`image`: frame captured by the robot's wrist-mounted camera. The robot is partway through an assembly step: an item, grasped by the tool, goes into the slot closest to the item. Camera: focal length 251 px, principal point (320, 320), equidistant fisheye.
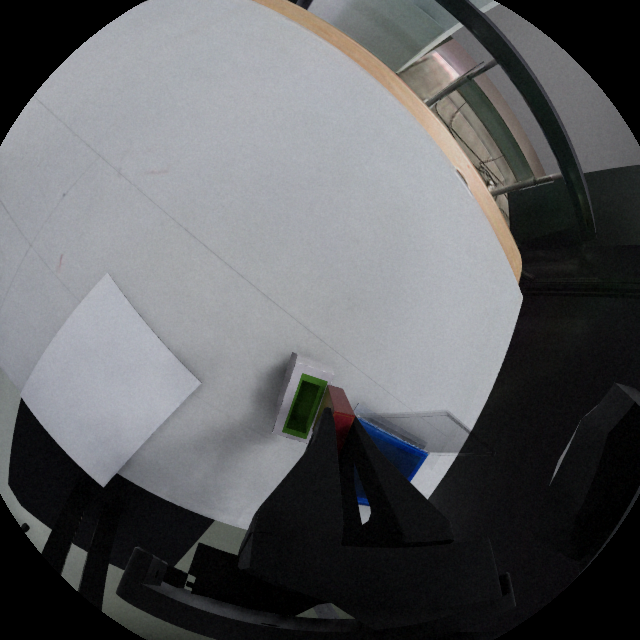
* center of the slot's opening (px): (304, 407)
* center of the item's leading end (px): (327, 408)
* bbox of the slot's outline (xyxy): [286, 380, 323, 433]
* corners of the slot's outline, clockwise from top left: (302, 380), (323, 386), (305, 433), (286, 427)
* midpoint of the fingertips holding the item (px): (336, 418)
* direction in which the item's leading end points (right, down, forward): [-0.05, -0.04, 1.00]
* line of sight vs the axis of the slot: 21°
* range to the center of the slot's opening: 16.6 cm
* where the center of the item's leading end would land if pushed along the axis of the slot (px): (326, 406)
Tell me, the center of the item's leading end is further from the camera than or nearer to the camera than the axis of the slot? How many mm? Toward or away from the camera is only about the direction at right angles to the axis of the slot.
0 mm
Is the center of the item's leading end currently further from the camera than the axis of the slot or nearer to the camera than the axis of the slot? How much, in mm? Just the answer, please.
0 mm
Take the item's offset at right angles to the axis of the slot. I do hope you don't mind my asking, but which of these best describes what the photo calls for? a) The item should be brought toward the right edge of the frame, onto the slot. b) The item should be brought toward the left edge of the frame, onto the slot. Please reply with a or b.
b
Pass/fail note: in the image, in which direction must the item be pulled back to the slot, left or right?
Left
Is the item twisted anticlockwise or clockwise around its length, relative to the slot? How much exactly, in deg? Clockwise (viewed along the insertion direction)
2° anticlockwise
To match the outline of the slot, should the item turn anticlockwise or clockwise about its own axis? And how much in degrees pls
2° clockwise
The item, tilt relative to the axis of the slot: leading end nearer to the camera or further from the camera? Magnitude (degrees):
1° nearer
